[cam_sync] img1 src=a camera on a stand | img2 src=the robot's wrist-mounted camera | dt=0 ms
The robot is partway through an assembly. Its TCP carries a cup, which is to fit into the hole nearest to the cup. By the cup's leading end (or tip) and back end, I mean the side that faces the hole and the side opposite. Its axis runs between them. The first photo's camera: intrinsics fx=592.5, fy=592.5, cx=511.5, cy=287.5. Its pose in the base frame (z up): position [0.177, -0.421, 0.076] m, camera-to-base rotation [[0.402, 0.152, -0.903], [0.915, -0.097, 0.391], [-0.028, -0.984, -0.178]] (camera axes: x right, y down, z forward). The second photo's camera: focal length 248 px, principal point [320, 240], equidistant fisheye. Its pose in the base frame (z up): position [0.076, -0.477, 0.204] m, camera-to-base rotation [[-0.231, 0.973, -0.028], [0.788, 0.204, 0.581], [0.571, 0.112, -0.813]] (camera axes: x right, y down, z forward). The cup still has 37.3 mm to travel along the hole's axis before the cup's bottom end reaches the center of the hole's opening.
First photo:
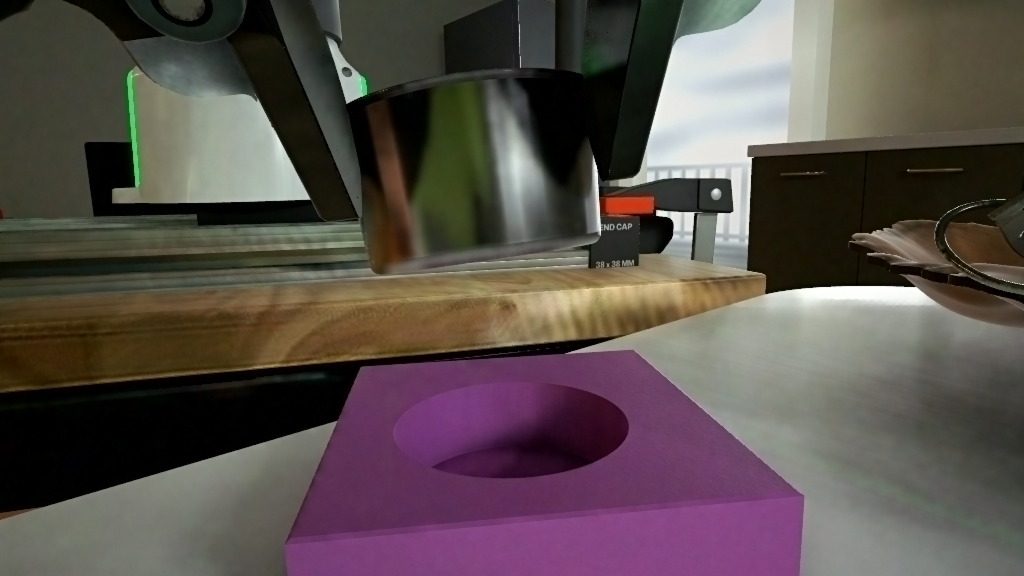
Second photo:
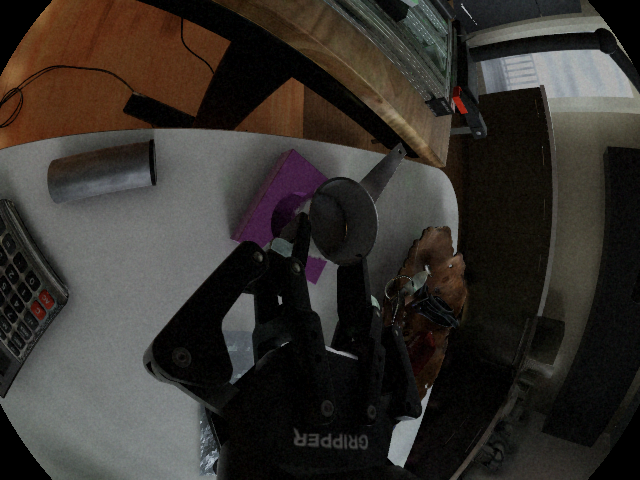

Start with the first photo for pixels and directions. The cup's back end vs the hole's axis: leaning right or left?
Left
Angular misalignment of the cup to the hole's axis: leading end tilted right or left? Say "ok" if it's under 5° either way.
Right
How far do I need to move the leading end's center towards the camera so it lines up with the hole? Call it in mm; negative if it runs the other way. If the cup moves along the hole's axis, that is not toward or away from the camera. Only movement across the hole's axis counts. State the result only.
-2
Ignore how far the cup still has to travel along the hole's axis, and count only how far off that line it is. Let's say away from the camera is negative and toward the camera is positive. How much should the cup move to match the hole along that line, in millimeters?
-2 mm
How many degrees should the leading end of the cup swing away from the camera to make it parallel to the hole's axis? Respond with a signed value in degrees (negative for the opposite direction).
6
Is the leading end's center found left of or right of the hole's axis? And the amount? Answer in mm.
4 mm left
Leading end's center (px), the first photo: [487, 259]
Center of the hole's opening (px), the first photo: [511, 420]
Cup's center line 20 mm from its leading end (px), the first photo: [473, 164]
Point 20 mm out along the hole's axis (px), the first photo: [508, 335]
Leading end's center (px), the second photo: [320, 225]
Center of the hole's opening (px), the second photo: [299, 223]
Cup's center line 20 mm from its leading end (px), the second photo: [337, 222]
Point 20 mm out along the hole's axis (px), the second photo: [312, 224]
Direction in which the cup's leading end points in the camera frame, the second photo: [-0.55, 0.04, 0.84]
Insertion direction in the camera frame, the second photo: [-0.57, -0.11, 0.81]
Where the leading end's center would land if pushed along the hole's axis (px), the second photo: [294, 222]
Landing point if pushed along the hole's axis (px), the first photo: [493, 425]
